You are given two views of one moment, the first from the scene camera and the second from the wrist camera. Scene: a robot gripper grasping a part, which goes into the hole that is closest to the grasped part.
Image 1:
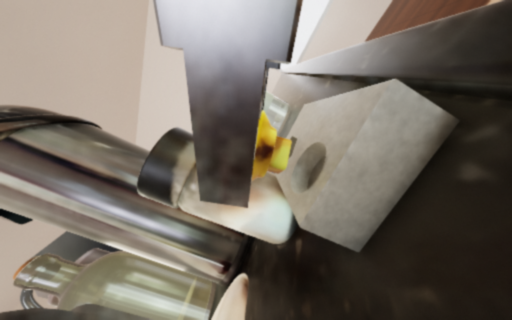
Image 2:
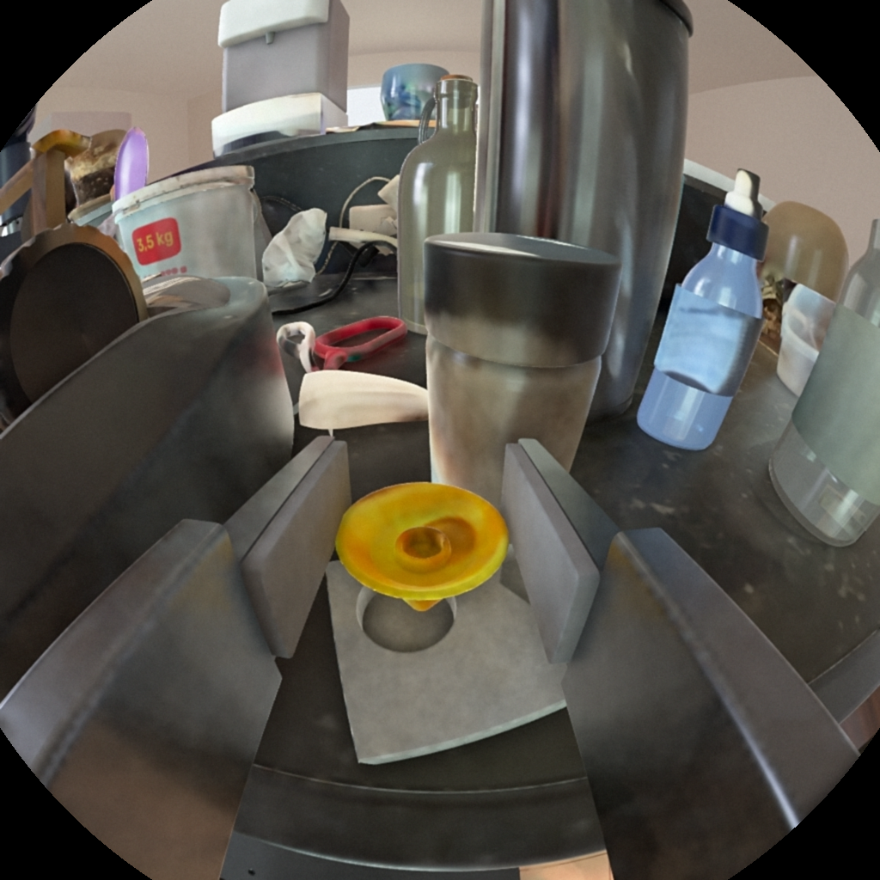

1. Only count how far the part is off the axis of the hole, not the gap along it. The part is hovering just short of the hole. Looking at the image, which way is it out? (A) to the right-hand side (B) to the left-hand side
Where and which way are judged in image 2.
A
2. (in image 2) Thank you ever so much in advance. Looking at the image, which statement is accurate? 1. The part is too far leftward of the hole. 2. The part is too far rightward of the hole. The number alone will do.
2
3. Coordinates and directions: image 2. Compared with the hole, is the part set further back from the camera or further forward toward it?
Further back
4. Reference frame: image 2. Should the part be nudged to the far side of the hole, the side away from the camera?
No
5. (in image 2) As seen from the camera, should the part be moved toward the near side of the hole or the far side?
near
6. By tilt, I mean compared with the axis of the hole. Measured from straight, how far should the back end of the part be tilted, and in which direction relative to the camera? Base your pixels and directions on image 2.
11°, toward the camera
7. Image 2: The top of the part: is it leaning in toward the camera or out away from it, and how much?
Out away from the camera, 11 degrees
